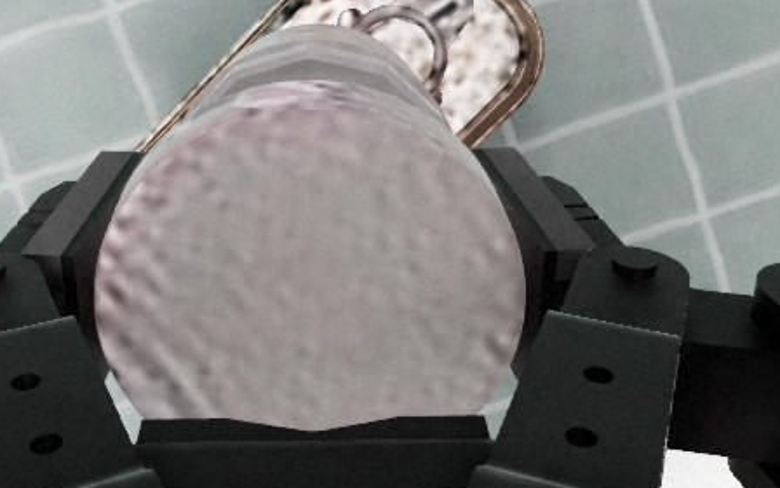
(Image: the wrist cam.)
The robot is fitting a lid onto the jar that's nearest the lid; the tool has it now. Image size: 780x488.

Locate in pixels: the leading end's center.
(309, 271)
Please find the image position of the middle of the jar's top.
(313, 199)
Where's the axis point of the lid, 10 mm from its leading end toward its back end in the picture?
(310, 309)
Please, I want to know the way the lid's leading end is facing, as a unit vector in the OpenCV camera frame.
[-0.01, -0.34, 0.94]
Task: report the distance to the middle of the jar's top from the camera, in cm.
16.4 cm
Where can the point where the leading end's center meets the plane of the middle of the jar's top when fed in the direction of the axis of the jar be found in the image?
(313, 212)
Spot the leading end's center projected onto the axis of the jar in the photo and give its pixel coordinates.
(310, 256)
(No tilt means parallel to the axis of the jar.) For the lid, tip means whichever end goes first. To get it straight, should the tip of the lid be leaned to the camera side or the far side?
Lean it 8° to the far side.
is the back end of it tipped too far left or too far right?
right
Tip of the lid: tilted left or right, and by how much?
Left by 2°
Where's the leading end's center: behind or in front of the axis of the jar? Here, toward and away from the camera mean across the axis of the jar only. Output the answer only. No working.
Behind
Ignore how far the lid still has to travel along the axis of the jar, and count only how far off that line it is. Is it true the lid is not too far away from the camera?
No
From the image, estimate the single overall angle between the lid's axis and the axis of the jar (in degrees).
8
